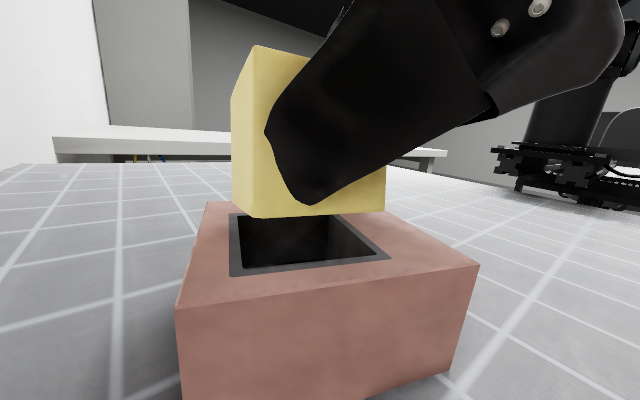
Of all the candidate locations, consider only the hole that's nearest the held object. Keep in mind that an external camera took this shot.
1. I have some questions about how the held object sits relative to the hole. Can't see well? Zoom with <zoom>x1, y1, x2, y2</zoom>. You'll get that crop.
<zoom>170, 130, 420, 380</zoom>
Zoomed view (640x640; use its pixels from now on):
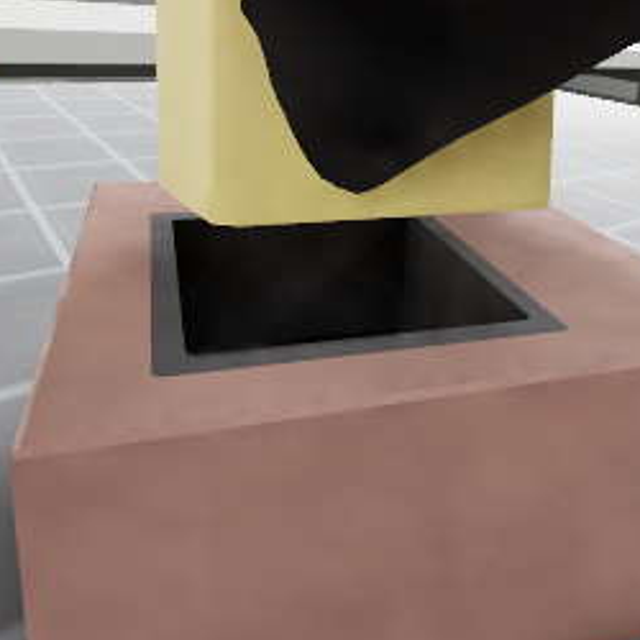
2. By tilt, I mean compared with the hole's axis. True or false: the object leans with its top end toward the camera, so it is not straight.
False
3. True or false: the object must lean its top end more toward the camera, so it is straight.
True
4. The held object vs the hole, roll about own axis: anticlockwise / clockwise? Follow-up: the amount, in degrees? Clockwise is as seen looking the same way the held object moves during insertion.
anticlockwise, 6°
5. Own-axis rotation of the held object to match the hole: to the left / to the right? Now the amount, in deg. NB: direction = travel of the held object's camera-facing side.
left, 6°
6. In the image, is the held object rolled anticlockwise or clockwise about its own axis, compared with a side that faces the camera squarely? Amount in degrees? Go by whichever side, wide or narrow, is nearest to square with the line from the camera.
anticlockwise, 21°
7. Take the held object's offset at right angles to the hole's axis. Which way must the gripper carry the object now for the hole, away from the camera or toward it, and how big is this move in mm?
Away from the camera, 1.6 mm.
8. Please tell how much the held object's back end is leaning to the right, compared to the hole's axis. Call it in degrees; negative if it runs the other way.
-3
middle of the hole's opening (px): [328, 262]
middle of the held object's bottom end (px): [333, 197]
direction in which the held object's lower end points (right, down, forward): [-0.01, 1.00, 0.09]
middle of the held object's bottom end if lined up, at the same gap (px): [333, 193]
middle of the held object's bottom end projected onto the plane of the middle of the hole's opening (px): [329, 268]
